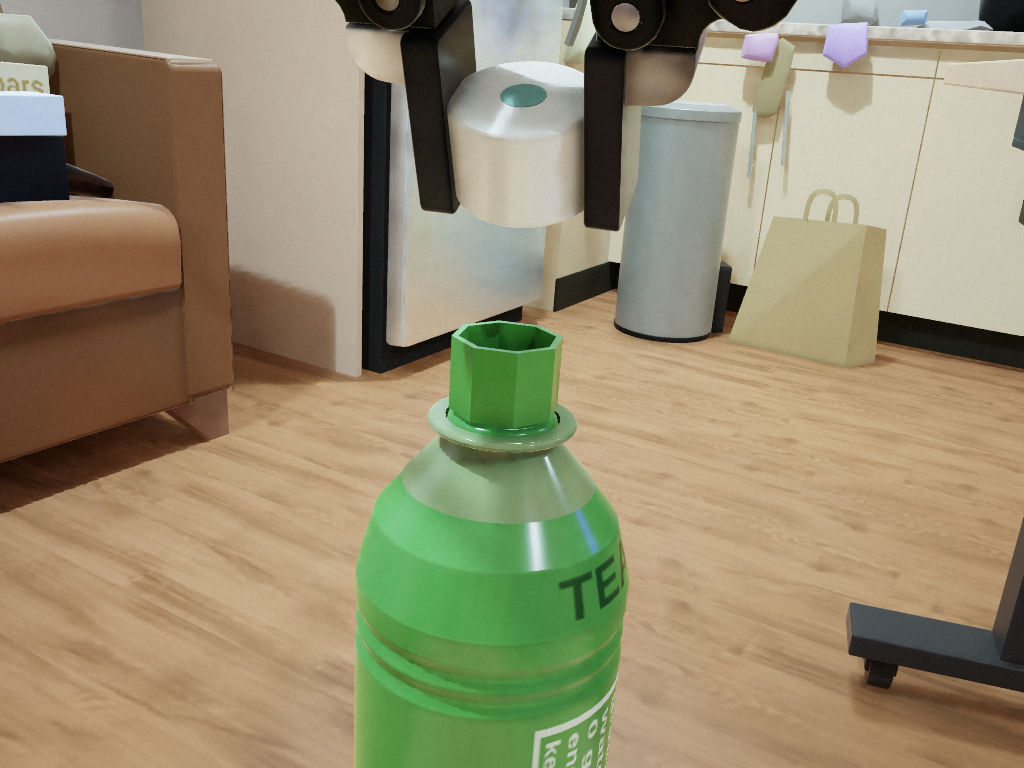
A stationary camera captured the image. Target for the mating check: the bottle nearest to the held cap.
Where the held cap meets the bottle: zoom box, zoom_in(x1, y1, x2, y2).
zoom_in(320, 80, 670, 430)
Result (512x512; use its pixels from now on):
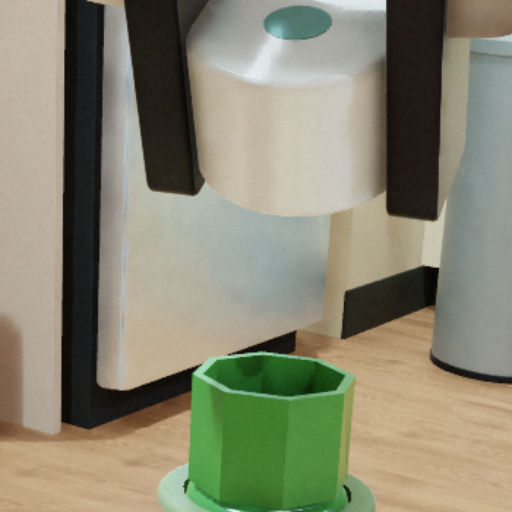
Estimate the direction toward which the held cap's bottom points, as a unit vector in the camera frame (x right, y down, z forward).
[0.05, 0.71, 0.71]
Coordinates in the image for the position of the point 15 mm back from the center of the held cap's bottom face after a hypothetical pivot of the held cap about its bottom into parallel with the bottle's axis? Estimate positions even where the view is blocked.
[311, 47]
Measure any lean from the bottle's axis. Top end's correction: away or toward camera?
away
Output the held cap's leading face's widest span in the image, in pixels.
210
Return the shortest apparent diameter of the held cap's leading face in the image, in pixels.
117
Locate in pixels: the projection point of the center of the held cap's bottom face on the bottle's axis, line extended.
[289, 156]
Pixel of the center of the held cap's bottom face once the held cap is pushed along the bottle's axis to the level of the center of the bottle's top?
[288, 375]
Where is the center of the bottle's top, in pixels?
[274, 374]
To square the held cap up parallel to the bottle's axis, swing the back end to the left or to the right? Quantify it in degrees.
6 deg right
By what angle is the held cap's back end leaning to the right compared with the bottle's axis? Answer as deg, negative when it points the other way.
-6
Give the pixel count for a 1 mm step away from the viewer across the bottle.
1.9
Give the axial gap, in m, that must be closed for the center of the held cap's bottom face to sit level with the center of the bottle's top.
0.0324 m
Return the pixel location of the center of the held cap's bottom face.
[303, 157]
